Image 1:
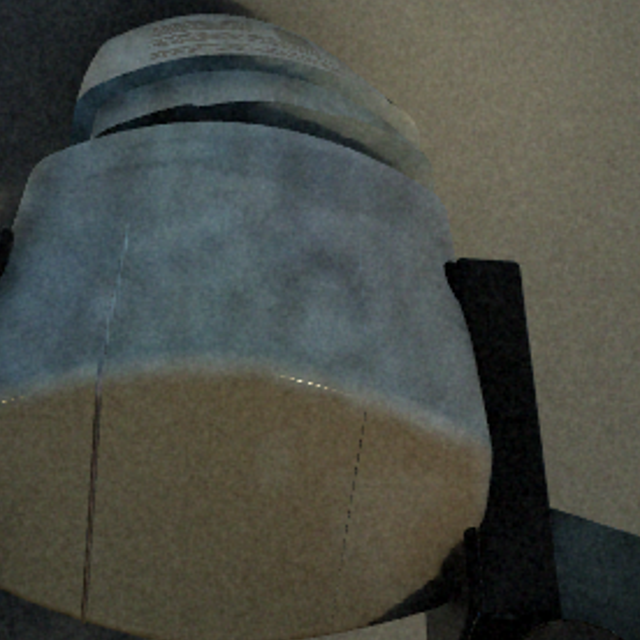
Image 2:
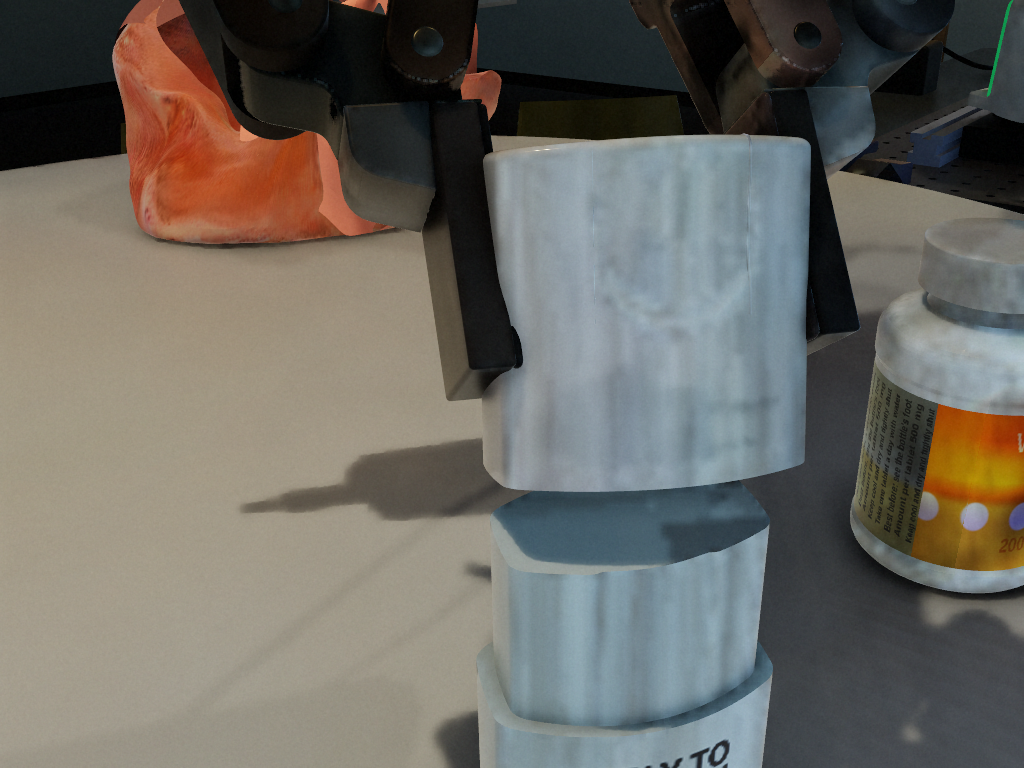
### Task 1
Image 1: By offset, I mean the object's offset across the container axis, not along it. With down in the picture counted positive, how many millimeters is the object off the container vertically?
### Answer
2.6 mm

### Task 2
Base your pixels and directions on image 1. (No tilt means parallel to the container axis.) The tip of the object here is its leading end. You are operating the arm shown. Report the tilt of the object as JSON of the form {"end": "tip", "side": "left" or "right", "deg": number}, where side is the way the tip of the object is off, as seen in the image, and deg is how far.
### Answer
{"end": "tip", "side": "right", "deg": 4}

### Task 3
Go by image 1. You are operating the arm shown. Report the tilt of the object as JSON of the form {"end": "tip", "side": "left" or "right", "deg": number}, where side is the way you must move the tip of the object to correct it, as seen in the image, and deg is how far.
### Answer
{"end": "tip", "side": "left", "deg": 4}

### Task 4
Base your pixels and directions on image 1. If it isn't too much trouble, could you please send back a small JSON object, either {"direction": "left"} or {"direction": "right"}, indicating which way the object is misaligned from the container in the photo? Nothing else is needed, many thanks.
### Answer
{"direction": "left"}

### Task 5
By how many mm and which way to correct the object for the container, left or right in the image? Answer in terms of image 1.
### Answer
3.1 mm right

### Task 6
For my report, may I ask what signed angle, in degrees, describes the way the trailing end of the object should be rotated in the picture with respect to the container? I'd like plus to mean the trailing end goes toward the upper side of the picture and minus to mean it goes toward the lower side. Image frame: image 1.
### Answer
+16°

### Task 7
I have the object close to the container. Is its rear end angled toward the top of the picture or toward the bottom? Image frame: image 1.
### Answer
Bottom
